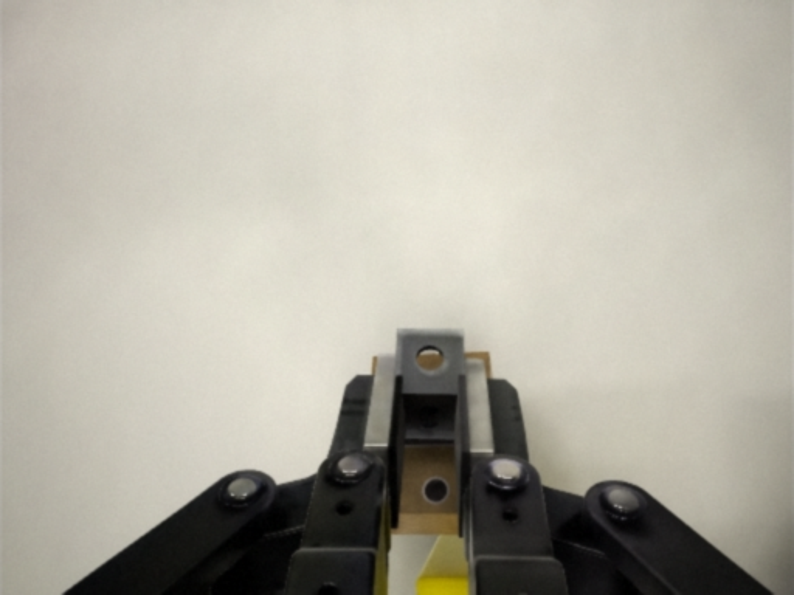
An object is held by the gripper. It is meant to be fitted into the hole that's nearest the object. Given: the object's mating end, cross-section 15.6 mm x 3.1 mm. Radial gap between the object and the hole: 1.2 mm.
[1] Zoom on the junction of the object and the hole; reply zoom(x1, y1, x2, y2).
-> zoom(360, 340, 520, 500)
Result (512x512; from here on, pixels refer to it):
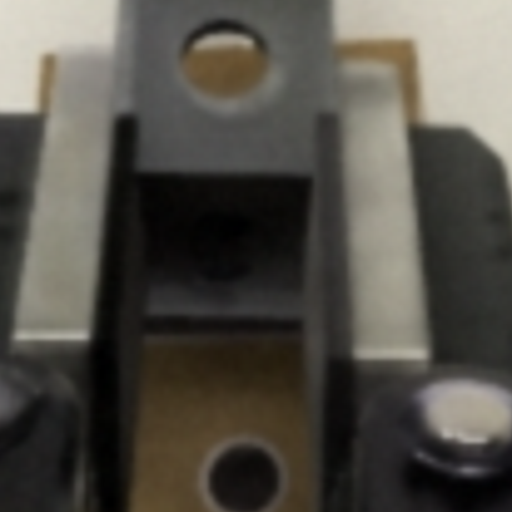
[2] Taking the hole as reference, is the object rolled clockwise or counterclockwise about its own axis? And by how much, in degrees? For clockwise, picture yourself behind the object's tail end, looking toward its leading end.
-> counterclockwise, 1°
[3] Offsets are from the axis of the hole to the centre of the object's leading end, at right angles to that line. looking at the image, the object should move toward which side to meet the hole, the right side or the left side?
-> the right side
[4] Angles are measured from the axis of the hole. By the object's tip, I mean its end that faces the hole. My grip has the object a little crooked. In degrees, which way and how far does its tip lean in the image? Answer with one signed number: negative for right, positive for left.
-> 8°
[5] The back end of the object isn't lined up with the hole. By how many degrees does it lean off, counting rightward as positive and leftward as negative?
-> +8°
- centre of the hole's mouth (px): (247, 300)
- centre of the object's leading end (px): (223, 298)
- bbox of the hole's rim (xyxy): [136, 266, 360, 335]
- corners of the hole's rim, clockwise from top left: (139, 270), (359, 266), (360, 331), (136, 335)
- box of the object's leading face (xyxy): [124, 278, 322, 318]
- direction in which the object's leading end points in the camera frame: [0.04, 0.55, 0.83]
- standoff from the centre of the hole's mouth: 2.5 mm
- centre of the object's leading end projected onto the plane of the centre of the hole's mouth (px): (228, 310)
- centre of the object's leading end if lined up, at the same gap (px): (243, 289)
